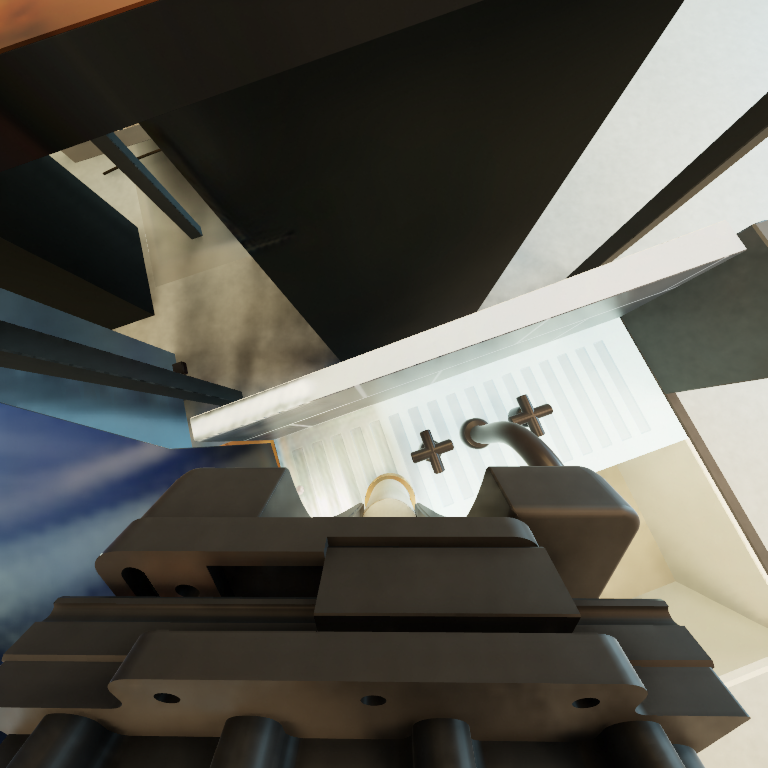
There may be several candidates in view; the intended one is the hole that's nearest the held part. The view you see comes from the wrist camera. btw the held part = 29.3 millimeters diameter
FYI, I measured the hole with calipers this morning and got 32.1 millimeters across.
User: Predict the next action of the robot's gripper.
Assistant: Tilt the held part's back end 3° down in the image, pivoting on its leading end. Move the held part 2.9 mm down in the image. Then guide it straight in.
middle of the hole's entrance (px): (390, 502)
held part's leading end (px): (389, 498)
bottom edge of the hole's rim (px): (390, 524)
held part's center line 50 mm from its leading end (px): (389, 513)
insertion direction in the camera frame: [0.04, 0.19, 0.98]
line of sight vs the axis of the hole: 13°
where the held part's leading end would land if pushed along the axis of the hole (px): (389, 498)
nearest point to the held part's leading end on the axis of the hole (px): (390, 502)
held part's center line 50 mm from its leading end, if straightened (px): (388, 517)
